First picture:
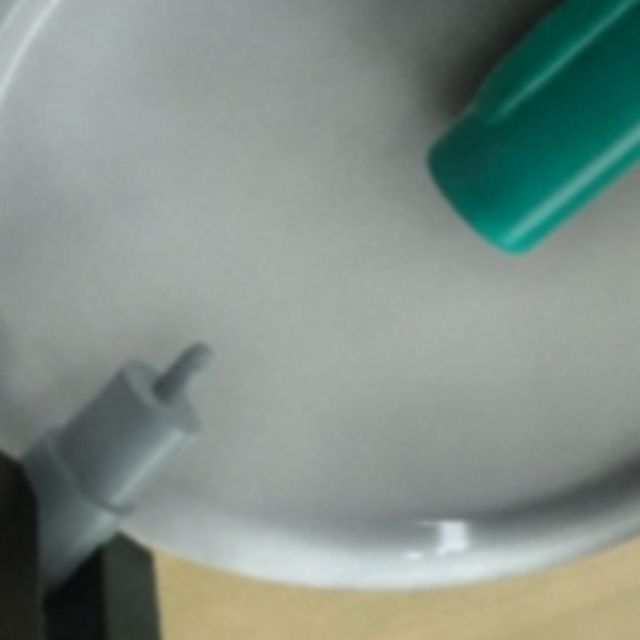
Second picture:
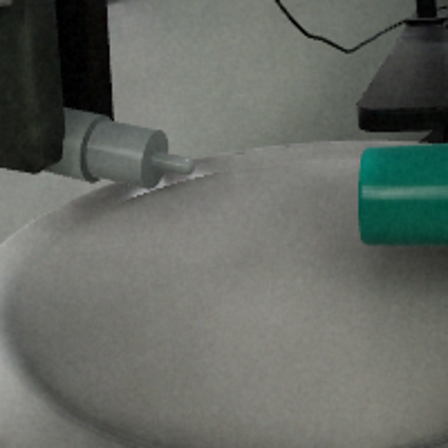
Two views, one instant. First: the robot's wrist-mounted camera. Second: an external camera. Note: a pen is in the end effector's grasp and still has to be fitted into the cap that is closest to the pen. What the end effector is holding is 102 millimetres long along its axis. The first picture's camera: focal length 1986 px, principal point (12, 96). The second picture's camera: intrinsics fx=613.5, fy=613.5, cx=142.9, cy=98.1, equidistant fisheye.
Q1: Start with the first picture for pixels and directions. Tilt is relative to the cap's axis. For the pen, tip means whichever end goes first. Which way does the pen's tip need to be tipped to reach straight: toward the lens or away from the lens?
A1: Toward the lens, by 10°.
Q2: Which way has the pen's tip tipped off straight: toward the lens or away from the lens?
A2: Away from the lens, by 10°.
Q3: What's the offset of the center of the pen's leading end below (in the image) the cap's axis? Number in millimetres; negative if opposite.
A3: -5.8
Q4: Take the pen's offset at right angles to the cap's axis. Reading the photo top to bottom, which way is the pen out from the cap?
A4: Toward the top
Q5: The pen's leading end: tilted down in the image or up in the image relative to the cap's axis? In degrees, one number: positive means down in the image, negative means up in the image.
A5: -5
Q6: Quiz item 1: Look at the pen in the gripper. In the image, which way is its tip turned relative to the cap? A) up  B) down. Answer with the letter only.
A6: A
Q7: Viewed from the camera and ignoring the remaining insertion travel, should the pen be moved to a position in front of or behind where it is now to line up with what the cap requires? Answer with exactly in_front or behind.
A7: behind
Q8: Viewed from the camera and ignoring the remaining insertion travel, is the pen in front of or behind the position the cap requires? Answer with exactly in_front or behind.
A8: in_front
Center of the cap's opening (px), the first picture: (476, 199)
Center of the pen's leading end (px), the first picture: (209, 346)
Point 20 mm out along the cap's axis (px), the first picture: (318, 337)
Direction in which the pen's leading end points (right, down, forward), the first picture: [0.63, -0.73, -0.26]
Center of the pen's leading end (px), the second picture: (194, 168)
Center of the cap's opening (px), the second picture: (365, 196)
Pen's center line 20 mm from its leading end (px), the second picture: (82, 144)
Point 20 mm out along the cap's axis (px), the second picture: (218, 196)
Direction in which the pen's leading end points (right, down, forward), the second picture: [0.88, 0.15, -0.44]
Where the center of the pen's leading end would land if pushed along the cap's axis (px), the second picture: (371, 165)
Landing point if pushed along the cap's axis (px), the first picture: (415, 161)
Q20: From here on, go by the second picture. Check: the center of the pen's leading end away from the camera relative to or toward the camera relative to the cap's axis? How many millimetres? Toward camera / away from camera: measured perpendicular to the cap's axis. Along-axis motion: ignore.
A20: Away, 6.5 mm
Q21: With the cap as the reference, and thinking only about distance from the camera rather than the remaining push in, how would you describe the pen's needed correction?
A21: Closer to the camera
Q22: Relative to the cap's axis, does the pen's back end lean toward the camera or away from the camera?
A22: Toward
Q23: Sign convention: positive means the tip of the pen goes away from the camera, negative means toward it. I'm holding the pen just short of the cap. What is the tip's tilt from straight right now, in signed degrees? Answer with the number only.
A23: 3
